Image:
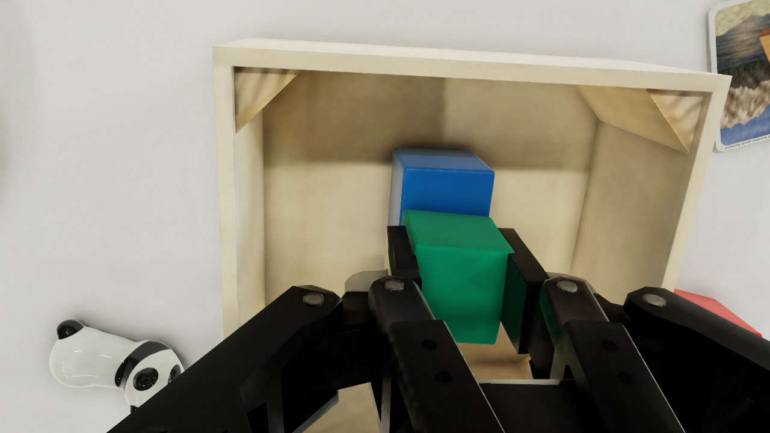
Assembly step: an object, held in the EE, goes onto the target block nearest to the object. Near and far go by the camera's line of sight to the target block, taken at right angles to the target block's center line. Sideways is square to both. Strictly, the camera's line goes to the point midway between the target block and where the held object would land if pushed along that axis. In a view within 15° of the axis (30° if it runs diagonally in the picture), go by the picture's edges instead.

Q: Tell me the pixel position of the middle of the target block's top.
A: [440, 257]
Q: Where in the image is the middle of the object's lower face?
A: [440, 255]
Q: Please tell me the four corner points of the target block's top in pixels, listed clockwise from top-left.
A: [403, 167], [496, 171], [473, 336], [390, 335]
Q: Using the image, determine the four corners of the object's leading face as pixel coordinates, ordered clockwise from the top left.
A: [403, 208], [491, 216], [475, 299], [391, 292]
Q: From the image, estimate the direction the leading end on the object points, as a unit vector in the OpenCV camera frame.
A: [-0.08, -0.35, 0.93]
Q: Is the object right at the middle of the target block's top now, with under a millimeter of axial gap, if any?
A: yes
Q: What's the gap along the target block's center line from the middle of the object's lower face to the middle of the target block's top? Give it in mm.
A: 0.7 mm
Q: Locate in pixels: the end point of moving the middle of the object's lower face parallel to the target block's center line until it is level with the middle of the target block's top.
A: [440, 254]
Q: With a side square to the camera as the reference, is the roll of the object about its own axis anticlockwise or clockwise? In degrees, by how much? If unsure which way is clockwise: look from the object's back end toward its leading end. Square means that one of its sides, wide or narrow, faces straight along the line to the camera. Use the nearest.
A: clockwise, 29°
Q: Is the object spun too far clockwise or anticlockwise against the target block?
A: clockwise
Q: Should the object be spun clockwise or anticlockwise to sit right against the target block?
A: anticlockwise
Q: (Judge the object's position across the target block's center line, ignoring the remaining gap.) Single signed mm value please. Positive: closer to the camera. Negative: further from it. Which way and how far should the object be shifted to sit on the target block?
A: -1.0
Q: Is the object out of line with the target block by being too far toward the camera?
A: Yes
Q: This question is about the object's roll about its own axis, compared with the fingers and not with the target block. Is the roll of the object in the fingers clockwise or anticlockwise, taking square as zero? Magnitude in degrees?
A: clockwise, 5°
